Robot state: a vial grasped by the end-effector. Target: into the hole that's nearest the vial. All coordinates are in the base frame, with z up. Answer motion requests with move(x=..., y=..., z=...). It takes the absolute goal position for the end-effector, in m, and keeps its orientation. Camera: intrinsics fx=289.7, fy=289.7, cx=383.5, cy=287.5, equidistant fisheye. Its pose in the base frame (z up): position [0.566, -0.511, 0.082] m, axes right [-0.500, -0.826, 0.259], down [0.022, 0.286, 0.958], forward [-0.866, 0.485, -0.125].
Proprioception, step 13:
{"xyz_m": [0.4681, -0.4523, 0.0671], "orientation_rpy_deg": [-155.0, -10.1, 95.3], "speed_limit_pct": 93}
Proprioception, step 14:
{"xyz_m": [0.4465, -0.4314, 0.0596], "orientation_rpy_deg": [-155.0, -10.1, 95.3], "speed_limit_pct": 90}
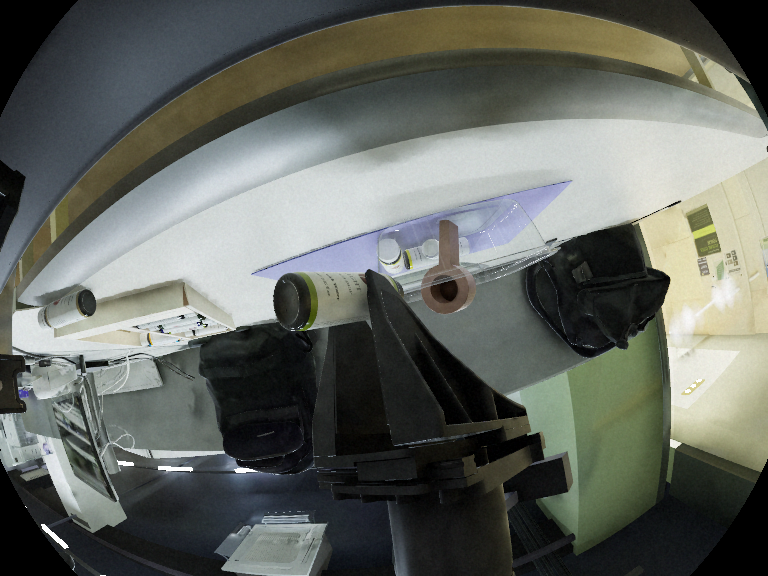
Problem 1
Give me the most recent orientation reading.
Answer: [-155.0, -10.1, 95.3]
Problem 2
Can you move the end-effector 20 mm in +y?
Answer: move(x=0.4465, y=-0.4114, z=0.0596)
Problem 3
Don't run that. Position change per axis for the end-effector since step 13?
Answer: [-0.0216, 0.0209, -0.0075]
